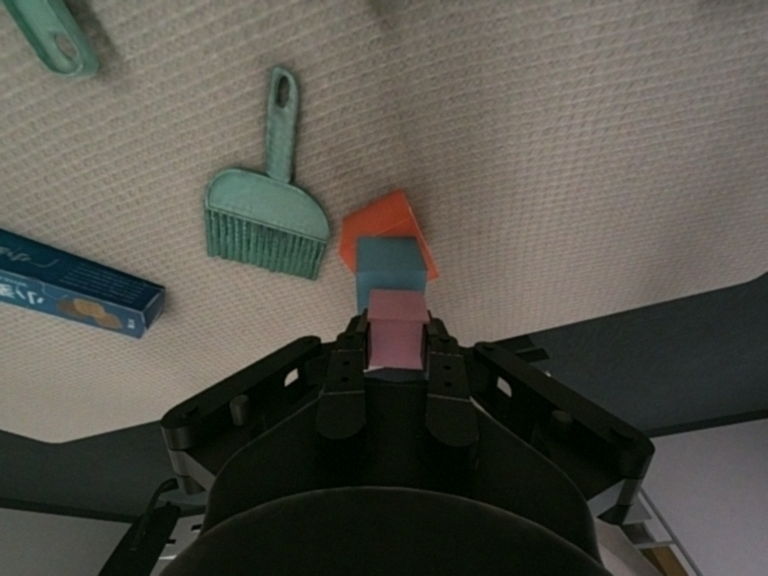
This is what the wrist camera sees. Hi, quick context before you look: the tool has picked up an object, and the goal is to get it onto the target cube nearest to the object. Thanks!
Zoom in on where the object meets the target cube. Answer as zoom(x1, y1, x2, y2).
zoom(300, 230, 450, 380)
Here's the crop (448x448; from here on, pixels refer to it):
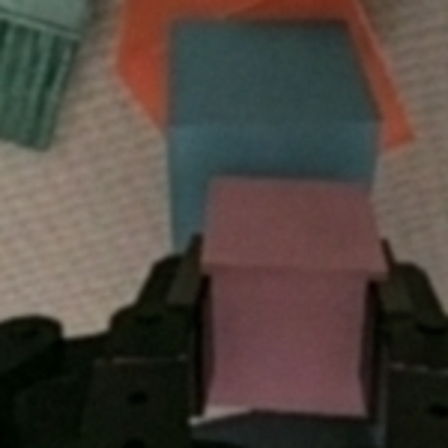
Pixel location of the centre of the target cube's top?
x=270, y=205
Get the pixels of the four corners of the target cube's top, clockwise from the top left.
x=163, y=125, x=385, y=120, x=358, y=270, x=173, y=277
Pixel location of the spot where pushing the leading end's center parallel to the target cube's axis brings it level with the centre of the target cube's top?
x=281, y=203
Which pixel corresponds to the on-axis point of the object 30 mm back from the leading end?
x=286, y=326
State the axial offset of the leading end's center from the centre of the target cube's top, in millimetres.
15.0 mm
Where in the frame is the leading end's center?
x=287, y=246
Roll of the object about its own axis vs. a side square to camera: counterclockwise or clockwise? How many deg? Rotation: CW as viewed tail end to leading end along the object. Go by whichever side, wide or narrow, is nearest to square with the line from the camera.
0 degrees
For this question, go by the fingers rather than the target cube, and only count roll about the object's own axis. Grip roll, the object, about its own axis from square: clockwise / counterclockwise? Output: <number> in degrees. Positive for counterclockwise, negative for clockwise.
0
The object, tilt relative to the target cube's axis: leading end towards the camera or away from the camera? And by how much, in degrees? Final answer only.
away, 15 degrees
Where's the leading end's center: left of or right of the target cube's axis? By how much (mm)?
right, 2.6 mm
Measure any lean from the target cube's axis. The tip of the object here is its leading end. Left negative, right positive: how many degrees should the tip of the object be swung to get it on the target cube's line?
-5°
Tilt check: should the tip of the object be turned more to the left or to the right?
left
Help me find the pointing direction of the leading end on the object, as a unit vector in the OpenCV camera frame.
[0.06, -0.44, 0.90]
